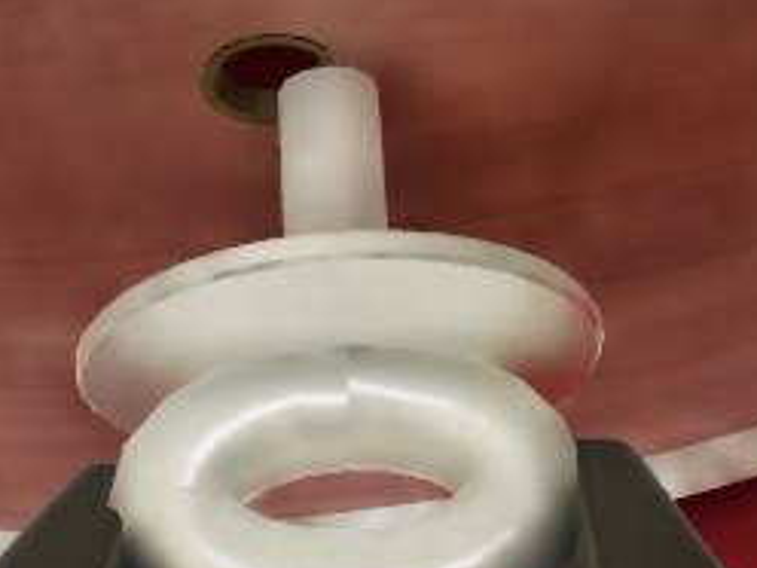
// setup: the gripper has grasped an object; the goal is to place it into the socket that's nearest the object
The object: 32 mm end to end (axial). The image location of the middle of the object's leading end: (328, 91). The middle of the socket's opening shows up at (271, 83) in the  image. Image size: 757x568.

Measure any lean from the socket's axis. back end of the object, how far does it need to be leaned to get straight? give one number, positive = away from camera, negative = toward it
-8°

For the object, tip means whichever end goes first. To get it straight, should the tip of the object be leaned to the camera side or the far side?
Lean it 8° to the far side.

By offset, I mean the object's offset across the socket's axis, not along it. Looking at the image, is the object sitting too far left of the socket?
No

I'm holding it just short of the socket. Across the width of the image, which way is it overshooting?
To the right.

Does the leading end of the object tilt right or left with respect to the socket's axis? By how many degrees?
1 degree right
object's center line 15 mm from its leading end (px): (341, 341)
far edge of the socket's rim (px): (274, 117)
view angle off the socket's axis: 52 degrees
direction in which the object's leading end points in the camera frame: [-0.10, -0.81, 0.58]
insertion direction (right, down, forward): [-0.12, -0.72, 0.68]
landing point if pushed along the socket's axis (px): (327, 82)
